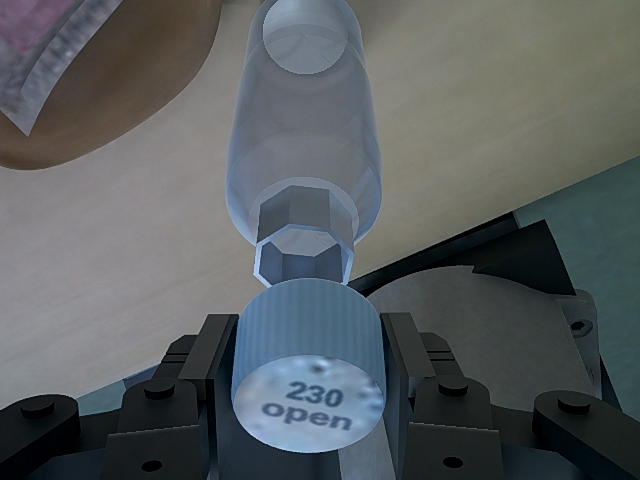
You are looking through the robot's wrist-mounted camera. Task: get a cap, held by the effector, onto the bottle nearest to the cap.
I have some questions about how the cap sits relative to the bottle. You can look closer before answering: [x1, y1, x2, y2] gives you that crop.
[90, 110, 460, 480]
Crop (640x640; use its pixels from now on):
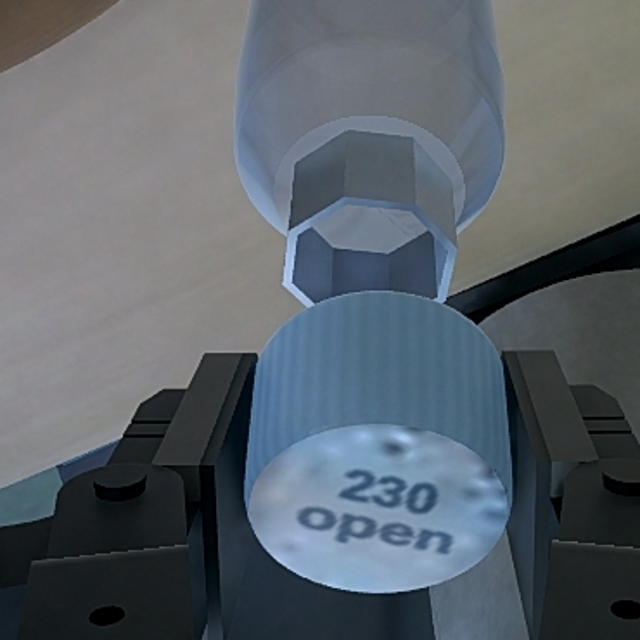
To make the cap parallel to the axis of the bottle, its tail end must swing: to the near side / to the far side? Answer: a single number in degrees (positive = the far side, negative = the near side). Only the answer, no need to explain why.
1
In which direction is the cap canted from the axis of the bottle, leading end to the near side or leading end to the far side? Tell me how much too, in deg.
1° to the far side
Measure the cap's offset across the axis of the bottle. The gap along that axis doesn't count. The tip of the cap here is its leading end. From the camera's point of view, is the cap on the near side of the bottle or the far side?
The near side.
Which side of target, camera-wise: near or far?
Near.
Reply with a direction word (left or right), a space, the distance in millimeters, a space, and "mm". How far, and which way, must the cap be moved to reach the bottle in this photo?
left 1.6 mm
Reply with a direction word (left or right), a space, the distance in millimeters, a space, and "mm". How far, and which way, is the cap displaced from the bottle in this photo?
right 1.6 mm
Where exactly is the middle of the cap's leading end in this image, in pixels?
(380, 383)
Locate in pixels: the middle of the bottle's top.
(369, 267)
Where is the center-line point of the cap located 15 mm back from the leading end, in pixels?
(379, 468)
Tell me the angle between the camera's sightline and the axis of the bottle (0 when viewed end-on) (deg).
40
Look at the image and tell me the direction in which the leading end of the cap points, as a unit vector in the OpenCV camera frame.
[0.00, -0.60, 0.80]
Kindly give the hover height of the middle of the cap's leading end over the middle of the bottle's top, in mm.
30.4
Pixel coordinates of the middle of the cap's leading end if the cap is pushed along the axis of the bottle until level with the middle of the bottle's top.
(379, 242)
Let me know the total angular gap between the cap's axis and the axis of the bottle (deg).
1
